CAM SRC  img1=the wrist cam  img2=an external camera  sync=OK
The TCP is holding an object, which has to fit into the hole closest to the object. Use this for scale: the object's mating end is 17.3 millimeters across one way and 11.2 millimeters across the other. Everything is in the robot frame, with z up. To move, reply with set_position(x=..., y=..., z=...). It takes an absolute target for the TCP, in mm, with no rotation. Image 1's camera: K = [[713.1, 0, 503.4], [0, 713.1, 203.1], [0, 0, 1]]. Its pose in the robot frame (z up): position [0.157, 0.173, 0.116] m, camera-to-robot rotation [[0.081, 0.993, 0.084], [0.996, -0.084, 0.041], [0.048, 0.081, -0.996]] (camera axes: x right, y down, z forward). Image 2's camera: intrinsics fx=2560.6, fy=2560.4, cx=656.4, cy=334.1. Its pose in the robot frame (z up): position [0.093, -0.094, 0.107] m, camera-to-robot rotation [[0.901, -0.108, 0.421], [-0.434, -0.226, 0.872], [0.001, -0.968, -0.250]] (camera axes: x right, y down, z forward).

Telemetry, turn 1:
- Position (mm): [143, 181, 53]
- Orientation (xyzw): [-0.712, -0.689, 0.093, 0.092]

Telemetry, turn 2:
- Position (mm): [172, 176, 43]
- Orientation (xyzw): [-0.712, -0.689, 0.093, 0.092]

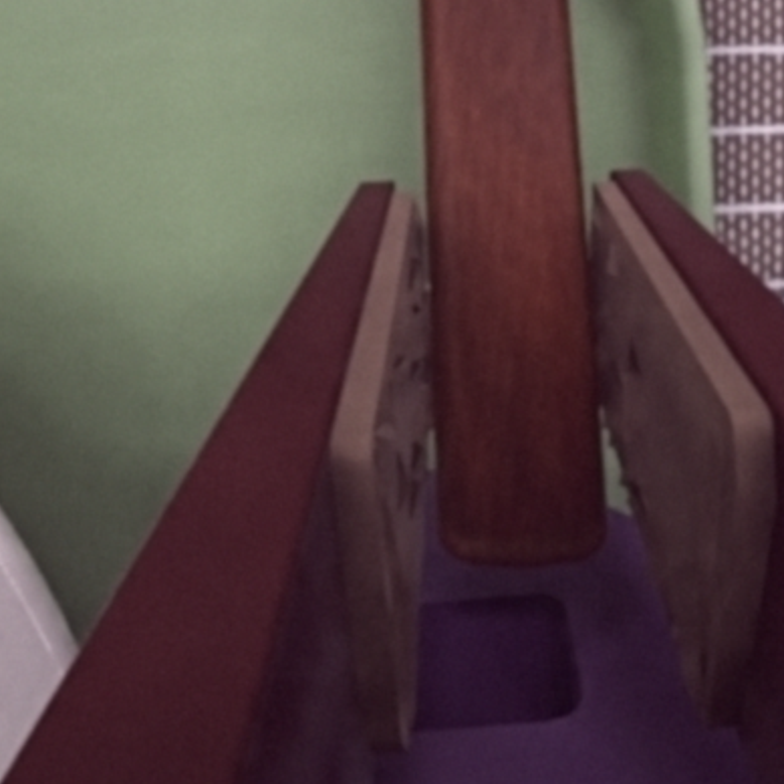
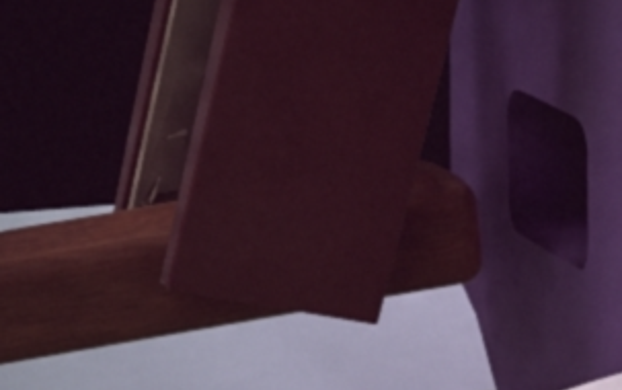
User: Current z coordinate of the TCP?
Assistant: 43
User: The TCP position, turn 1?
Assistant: [143, 181, 53]
